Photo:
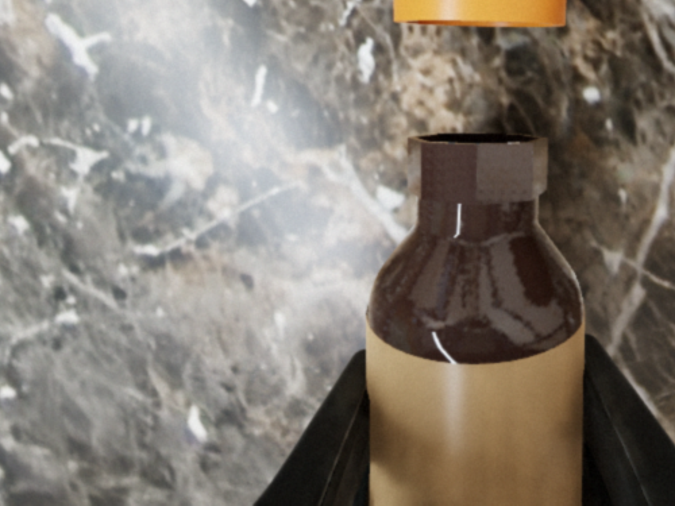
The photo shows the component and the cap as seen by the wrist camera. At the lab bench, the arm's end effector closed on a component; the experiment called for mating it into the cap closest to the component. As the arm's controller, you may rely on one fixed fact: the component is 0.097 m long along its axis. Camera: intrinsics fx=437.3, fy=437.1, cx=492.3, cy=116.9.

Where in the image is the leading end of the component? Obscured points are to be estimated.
(477, 137)

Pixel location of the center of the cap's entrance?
(479, 24)

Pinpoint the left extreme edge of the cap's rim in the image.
(405, 22)

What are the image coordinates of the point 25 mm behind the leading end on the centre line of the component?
(476, 262)

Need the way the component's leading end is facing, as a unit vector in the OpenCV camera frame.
[0.01, -1.00, -0.04]

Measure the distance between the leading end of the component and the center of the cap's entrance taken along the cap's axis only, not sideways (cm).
2.21

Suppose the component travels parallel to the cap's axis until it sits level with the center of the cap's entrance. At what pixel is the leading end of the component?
(479, 23)

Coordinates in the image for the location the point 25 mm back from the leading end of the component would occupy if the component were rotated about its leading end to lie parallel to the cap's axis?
(476, 254)

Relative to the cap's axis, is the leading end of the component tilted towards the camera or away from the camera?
Away

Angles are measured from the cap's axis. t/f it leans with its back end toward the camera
true

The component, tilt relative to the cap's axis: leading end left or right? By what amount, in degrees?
0.5° left
